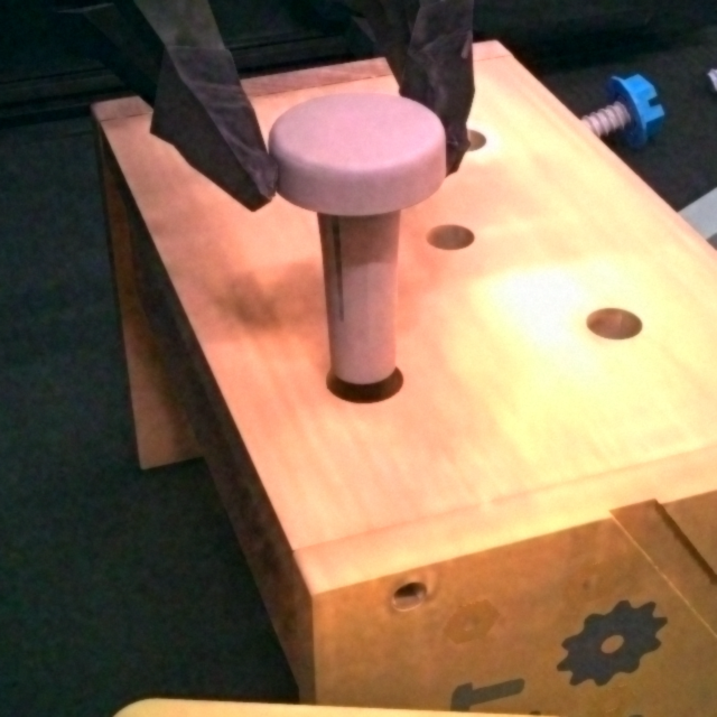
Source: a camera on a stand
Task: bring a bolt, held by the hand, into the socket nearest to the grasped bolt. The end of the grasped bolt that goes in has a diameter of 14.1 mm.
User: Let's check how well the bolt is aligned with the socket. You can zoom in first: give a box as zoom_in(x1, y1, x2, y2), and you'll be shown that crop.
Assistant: zoom_in(190, 110, 530, 450)
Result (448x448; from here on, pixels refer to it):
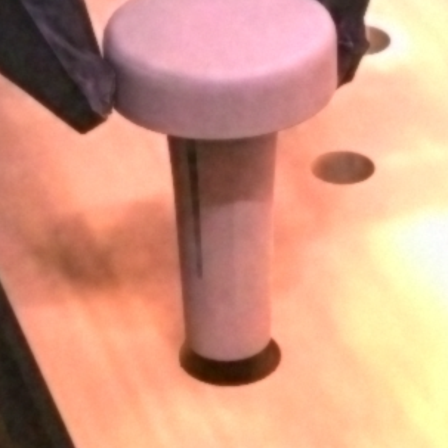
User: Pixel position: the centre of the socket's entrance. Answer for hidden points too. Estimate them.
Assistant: (229, 354)
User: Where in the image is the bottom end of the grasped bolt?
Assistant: (228, 337)
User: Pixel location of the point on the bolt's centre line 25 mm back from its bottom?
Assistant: (224, 204)
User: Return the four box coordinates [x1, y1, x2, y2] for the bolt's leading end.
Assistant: [185, 312, 271, 362]
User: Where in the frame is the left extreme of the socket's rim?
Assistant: (178, 355)
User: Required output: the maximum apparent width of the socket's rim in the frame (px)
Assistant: 102 px
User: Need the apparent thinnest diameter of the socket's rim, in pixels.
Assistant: 61 px
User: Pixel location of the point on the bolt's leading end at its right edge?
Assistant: (271, 336)
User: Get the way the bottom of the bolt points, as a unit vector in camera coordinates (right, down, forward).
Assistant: [0.03, 0.81, 0.58]
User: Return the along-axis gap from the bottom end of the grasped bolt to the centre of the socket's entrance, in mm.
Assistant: 2.3 mm
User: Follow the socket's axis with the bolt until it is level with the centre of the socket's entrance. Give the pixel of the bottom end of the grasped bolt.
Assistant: (228, 348)
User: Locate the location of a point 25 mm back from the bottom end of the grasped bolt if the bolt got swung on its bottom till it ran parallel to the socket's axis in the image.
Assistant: (226, 205)
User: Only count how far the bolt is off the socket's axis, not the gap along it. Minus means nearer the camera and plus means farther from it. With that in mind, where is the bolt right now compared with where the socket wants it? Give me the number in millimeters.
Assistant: +1.7 mm
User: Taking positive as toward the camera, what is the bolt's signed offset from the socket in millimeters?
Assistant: -1.7 mm
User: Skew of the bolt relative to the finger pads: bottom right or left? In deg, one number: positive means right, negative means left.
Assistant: 0
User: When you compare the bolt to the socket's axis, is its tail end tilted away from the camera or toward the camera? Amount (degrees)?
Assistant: 0°
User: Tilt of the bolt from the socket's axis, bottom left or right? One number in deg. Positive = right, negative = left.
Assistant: 1
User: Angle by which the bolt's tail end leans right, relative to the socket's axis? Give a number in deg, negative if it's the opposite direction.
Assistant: -1
